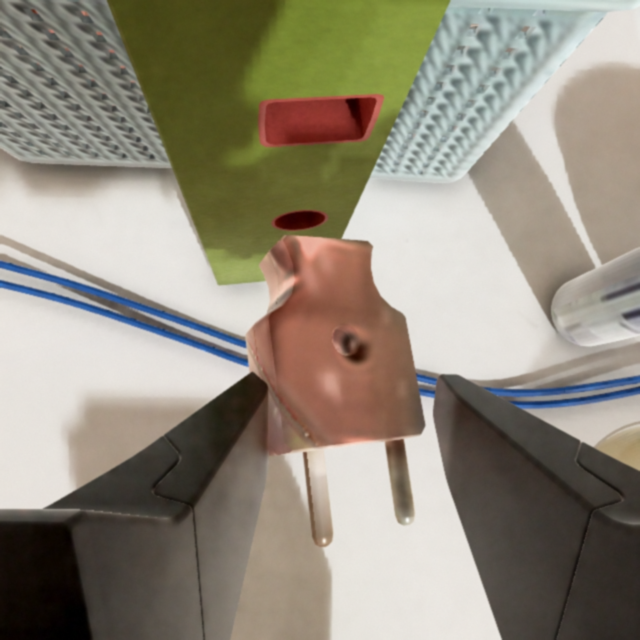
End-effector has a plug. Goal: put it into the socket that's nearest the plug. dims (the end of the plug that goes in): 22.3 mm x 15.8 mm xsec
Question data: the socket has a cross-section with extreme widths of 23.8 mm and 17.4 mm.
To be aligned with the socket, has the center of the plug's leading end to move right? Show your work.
Leading end at (314, 249), socket at (318, 122)
Gap along the axis ≈ 27.7 mm
Pushed straight in, it lands at (299, 132)
Its miss has a component of 19.9 px left
Scale that way ≈ 4.46 px/mm
Offset = 19.9 / 4.46 = 4.5 mm
Answer: Yes
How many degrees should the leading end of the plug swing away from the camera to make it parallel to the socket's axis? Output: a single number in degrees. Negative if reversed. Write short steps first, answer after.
If it were straight, the plug would be seen about 73° from end-on
It's seen about 66° from end-on
Its tail end leans 73 - 66 = 7° towards the camera, so its leading end points away from the camera
Answer: -7
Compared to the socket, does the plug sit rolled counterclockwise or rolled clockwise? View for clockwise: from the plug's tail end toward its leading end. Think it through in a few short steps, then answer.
Across its leading end, its midline runs from (266, 246) to (357, 251)
Matched to the socket, that would run from (264, 253) to (363, 244)
So it's rolled about 20° clockwise
Answer: Clockwise
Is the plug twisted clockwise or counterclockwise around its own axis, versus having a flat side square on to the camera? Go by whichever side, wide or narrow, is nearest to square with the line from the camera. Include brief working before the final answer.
Across its leading end, its midline runs from (266, 246) to (357, 251)
Square to the camera, that would run from (264, 256) to (364, 241)
So it's rolled about 28° clockwise
Answer: Clockwise
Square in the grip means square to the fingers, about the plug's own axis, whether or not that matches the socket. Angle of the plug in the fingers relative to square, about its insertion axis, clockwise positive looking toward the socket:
+23°
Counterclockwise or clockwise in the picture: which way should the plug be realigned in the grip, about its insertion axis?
counterclockwise
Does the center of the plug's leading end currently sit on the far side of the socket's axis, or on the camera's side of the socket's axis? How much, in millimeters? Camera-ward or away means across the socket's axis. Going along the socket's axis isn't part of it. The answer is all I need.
Far side, 3.1 mm
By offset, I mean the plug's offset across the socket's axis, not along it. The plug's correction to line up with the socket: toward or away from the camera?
Toward
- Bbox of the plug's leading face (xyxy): [255, 229, 374, 264]
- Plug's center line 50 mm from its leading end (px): (349, 486)
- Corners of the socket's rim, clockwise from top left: (264, 102), (379, 96), (363, 139), (264, 145)
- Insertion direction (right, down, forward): [-0.12, -0.98, 0.15]
